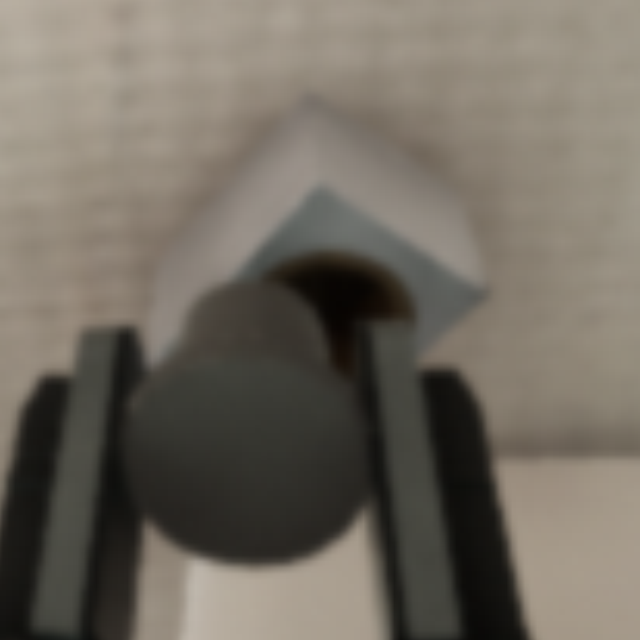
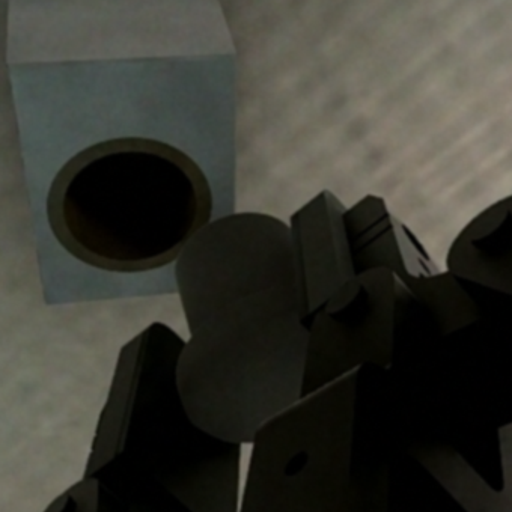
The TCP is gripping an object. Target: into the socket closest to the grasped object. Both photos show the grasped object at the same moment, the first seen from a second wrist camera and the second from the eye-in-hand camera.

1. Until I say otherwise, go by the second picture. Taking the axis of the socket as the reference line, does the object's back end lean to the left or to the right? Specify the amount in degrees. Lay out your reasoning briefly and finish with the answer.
Leading end at (235, 257)
20 mm back along its center line: (269, 345)
If it were straight, that would be at (256, 337)
The difference has a component of 12.6 px to the right
At about 6.57 px/mm, that's 12.6 / 6.57 = 1.9 mm
Its back end leans asin(1.9 / 20) = 5° that way, so its leading end points to the left
So: Right, 5°
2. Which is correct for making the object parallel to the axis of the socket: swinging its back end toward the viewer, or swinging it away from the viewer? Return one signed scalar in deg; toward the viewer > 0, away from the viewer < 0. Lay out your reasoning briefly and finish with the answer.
Leading end at (235, 257)
20 mm back along its center line: (269, 345)
If it were straight, that would be at (256, 337)
The difference has a component of 11.3 px away from the viewer
At about 4.76 px/mm, that's 11.3 / 4.76 = 2.4 mm
Its back end leans asin(2.4 / 20) = 7° that way, so its leading end points toward the viewer
So: 7
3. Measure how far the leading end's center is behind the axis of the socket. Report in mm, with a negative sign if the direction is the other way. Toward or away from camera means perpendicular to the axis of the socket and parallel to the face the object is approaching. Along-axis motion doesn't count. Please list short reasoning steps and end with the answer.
The second picture: leading end at (235, 257), socket at (131, 208)
The first picture: leading end at (252, 339), socket at (328, 321)
Let g be the gap along the axis, d the offset away from the second picture's camera, and s the offset to the right in the second picture
s ≈ 15.8 mm
In the second picture it looks 9.9 mm out along the axis: 0.57 g + 0.82 d - 0.06 s = 9.9
In the first picture it looks 1.7 mm out along the axis: 0.65 g - 0.61 d - 0.45 s = 1.7
Solving: g = 15.7 mm, d = 2.3 mm
So: 2.3
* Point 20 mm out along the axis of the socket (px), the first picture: (337, 413)
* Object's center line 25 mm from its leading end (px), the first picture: (246, 455)
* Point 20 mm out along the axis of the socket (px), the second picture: (140, 279)
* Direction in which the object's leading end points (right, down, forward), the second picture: [-0.31, -0.71, 0.63]
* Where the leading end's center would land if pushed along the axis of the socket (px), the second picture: (221, 203)
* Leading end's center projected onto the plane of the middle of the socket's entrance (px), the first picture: (252, 271)
